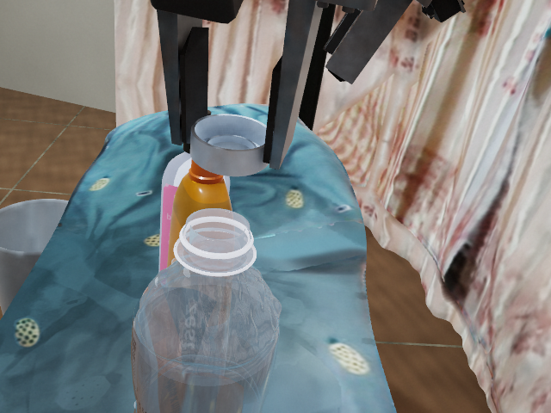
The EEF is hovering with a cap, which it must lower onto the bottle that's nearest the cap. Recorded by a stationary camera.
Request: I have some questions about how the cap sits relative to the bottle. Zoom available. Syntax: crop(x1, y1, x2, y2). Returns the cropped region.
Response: crop(150, 70, 360, 280)
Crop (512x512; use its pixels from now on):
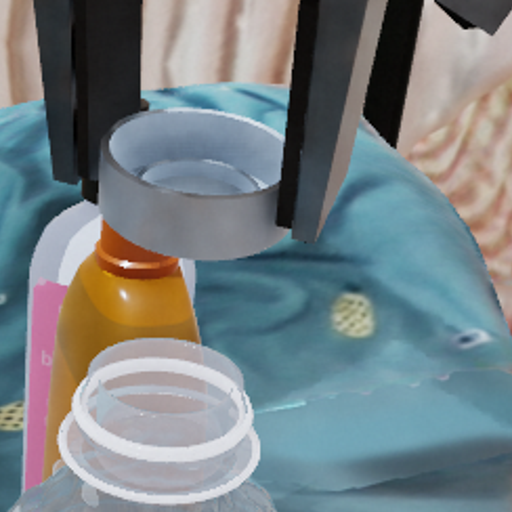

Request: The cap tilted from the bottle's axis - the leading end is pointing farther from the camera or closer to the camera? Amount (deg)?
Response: farther, 6 deg

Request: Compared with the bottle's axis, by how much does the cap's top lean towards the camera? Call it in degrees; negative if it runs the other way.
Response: 6

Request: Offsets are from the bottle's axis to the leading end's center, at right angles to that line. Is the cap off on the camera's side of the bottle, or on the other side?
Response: the camera's side

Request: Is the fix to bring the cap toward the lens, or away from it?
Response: Away from the lens, 3.3 mm.

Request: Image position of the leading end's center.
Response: x=195, y=212

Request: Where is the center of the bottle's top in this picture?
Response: x=166, y=376

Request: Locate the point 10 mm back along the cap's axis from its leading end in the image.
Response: x=200, y=161

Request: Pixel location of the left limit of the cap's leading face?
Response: x=98, y=202

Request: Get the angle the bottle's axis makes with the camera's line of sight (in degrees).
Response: 59 deg

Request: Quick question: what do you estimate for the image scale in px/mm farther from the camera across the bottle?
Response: 2.7

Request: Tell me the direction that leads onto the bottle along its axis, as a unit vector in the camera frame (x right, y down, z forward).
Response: [-0.14, 0.87, 0.47]

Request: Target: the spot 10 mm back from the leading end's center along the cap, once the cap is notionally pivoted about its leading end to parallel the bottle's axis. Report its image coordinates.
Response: x=201, y=159

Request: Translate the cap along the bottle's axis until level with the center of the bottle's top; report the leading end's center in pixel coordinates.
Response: x=178, y=386

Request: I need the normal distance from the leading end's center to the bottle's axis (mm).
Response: 4.1 mm
